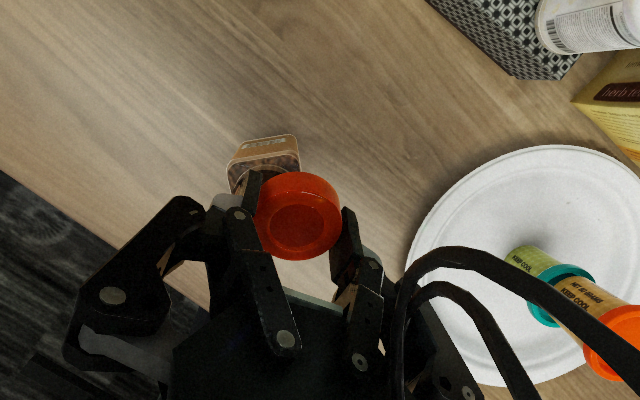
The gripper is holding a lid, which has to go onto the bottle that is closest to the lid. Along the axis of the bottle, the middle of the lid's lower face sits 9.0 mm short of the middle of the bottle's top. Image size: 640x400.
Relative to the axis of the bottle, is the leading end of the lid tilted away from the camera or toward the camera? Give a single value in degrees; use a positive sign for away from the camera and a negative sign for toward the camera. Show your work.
If it were straight, the lid would be seen about 18° from end-on
It's seen about 36° from end-on
Its tail end leans 36 - 18 = 18° away from the camera, so its leading end points toward the camera
Answer: -18

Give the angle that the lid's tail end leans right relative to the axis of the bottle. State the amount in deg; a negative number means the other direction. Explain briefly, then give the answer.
Leading end at (296, 208)
10 mm back along its center line: (296, 220)
If it were straight, that would be at (296, 214)
The difference has a component of 0.3 px right
At about 2.05 px/mm, that's 0.3 / 2.05 = 0.1 mm
Its tail end leans asin(0.1 / 10) = 1° that way, so its leading end points left
Answer: 1

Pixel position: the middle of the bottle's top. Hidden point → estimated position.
(266, 204)

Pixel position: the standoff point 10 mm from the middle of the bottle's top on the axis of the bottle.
(265, 210)

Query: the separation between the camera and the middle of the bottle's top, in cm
21.6 cm

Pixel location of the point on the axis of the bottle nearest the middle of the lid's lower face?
(265, 209)

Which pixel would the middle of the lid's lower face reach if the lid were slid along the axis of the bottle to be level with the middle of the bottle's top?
(296, 203)

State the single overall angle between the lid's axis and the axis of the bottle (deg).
18°
